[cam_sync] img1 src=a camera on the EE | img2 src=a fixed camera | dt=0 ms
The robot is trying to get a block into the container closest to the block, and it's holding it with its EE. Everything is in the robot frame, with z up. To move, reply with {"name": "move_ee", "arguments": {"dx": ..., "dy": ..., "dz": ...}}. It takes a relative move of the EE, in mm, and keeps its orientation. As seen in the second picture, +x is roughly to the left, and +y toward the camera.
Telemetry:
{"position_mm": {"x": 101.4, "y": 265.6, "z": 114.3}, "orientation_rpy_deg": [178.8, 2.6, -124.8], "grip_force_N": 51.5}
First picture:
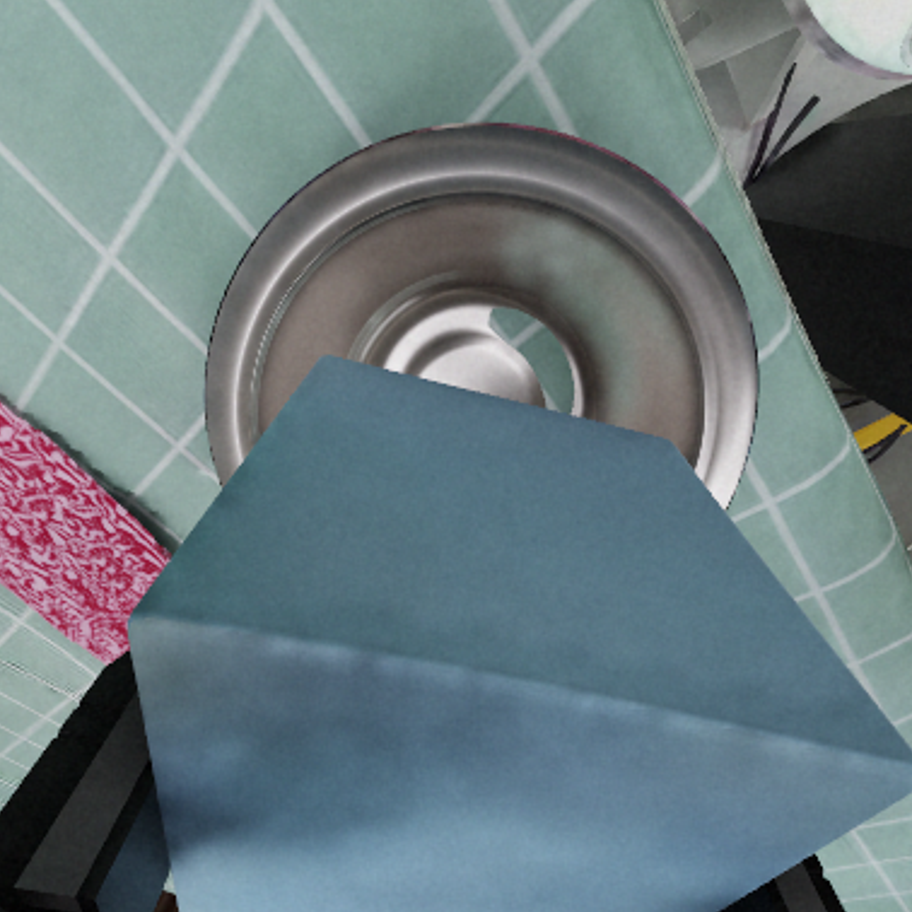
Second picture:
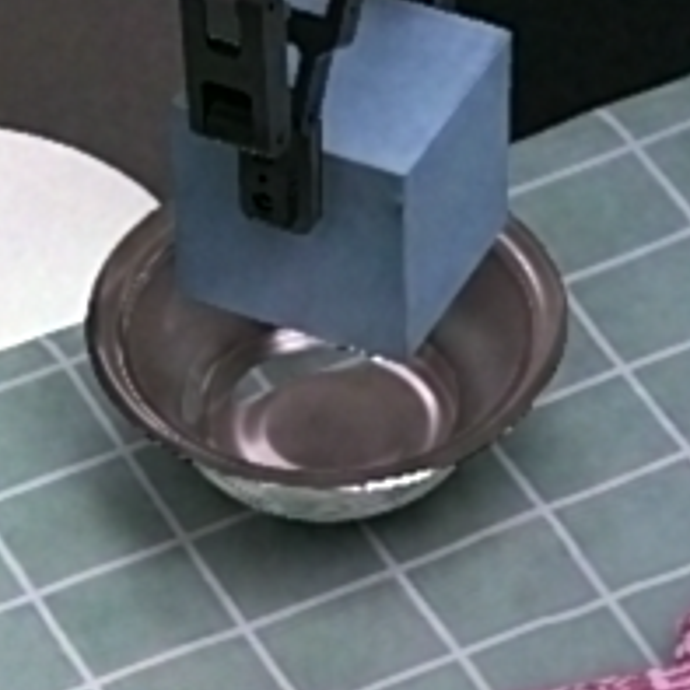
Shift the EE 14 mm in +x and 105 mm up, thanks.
{"name": "move_ee", "arguments": {"dx": 14.0, "dy": 0.0, "dz": 105.0}}
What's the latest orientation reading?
[178.8, 2.6, -124.8]
